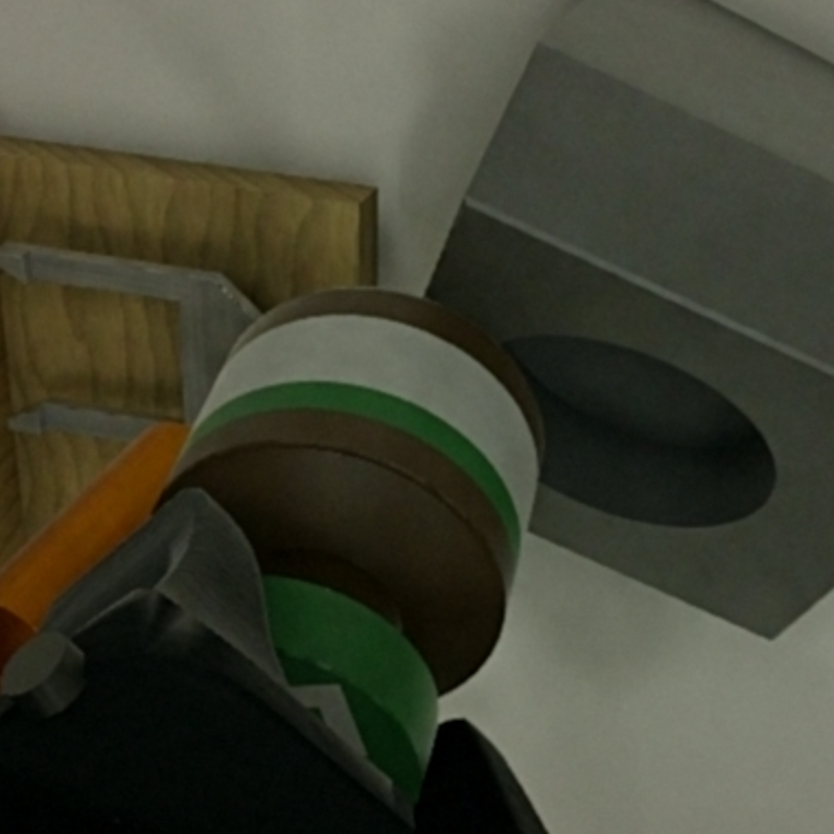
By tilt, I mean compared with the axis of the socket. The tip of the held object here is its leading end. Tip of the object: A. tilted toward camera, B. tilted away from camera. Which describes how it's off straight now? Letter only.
B
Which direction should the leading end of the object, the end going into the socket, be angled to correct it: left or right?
right
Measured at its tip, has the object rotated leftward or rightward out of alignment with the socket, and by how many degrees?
Leftward, 5°
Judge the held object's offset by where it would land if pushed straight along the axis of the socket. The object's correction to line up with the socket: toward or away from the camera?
Away
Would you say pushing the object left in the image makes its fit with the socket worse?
Yes
